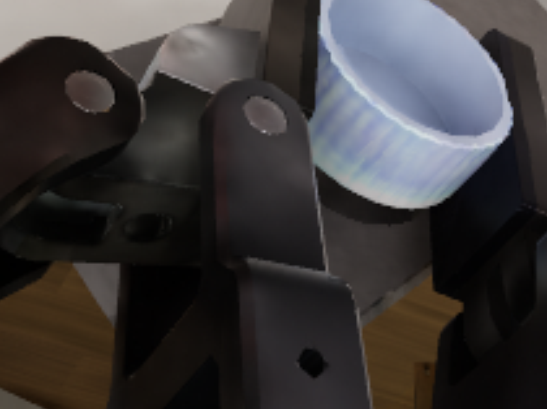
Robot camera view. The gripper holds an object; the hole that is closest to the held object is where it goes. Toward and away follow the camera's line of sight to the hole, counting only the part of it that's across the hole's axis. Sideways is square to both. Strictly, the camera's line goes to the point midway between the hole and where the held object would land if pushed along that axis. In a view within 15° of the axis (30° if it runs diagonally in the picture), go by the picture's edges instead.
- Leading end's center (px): [365, 121]
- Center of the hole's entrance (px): [353, 135]
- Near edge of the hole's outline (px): [306, 193]
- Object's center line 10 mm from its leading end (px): [401, 75]
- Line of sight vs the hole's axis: 48°
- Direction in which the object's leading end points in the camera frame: [-0.51, 0.72, 0.47]
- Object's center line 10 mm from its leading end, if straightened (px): [400, 79]
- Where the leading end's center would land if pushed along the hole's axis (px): [316, 182]
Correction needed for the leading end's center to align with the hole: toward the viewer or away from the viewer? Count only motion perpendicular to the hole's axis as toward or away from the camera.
Away
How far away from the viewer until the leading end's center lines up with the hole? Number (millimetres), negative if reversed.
13.9
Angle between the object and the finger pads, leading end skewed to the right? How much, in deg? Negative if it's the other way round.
0
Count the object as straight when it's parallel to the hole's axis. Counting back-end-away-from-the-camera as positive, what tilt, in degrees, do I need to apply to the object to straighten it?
-6 degrees
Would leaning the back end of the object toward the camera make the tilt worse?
No
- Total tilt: 6°
